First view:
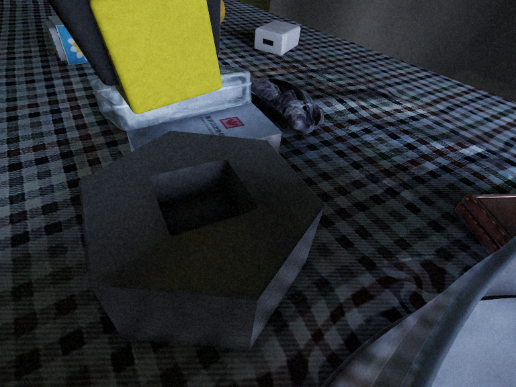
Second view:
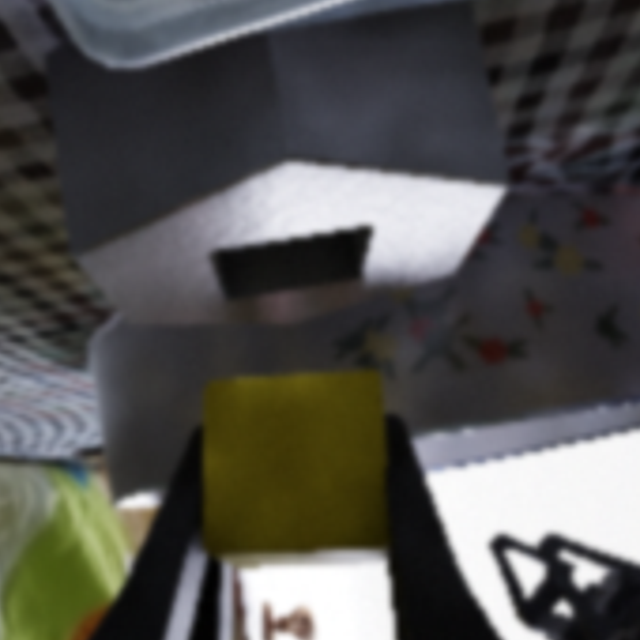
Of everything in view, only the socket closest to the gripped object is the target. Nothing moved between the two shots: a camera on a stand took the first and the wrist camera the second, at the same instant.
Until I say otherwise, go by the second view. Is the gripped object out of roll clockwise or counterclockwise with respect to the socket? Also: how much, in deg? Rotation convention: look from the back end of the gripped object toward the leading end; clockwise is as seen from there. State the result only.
Counterclockwise, 5 degrees
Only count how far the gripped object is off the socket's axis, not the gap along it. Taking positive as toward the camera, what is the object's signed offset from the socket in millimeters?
+18.4 mm
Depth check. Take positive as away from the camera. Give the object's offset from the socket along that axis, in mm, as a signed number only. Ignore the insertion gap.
-18.4
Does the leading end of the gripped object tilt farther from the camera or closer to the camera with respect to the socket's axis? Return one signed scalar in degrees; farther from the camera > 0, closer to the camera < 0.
9
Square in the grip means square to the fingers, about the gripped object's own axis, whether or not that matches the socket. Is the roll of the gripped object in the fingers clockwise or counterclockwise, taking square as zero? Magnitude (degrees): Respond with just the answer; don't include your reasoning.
0 degrees
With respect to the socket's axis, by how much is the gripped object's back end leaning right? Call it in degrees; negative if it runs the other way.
-7
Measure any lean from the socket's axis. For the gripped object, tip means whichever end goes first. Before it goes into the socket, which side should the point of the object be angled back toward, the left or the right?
It should be angled back toward the left.
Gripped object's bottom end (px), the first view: (168, 90)
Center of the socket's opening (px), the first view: (202, 191)
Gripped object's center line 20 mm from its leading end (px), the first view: (146, 18)
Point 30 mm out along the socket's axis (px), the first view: (196, 114)
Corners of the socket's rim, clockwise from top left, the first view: (148, 176), (226, 158), (259, 208), (170, 236)
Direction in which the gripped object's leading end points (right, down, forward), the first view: [0.10, 0.77, 0.63]
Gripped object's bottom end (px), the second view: (299, 398)
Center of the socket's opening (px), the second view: (292, 266)
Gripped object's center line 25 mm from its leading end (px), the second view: (304, 547)
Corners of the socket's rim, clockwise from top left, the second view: (207, 251), (375, 223), (361, 278), (224, 301)
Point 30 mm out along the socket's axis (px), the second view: (317, 412)
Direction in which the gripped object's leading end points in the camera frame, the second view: [-0.03, -0.96, 0.27]
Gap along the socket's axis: 2.96 cm
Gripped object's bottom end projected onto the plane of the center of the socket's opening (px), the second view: (271, 233)
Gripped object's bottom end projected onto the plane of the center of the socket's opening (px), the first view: (178, 164)
